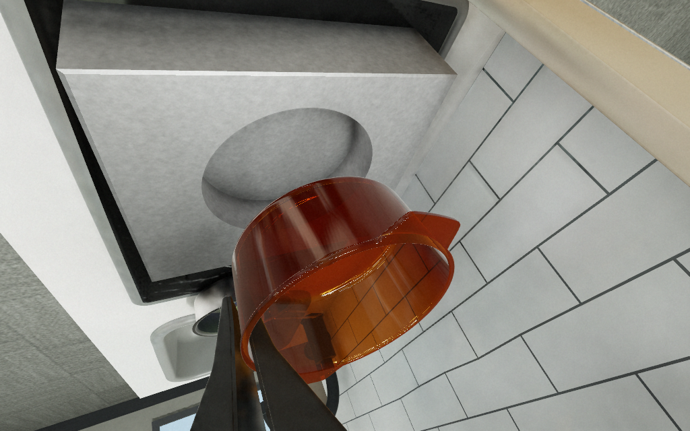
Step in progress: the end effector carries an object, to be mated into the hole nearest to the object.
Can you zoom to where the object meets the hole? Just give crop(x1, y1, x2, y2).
crop(60, 70, 400, 410)
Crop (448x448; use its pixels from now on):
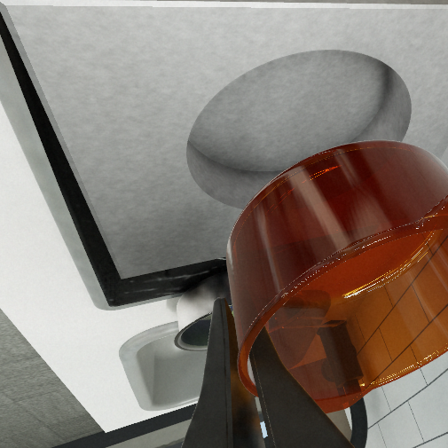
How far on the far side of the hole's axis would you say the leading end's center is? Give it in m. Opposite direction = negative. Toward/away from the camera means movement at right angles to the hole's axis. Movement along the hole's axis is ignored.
0.0046
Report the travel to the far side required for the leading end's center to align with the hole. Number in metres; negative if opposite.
-0.0046
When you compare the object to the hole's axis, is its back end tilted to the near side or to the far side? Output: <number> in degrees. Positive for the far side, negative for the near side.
-11
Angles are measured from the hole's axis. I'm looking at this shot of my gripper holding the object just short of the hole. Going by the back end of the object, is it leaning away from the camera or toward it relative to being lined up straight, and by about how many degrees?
Toward the camera, 11°
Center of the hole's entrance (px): (308, 145)
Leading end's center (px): (346, 230)
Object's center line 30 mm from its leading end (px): (379, 302)
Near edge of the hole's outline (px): (273, 59)
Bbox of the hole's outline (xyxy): [186, 49, 411, 211]
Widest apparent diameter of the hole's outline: 232 px
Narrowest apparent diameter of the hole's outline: 149 px
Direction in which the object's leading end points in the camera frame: [-0.38, -0.66, 0.65]
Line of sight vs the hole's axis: 51°
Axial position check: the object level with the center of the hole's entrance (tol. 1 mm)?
No
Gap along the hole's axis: 0.0372 m
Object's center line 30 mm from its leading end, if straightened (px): (378, 310)
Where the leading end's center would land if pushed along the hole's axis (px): (314, 150)
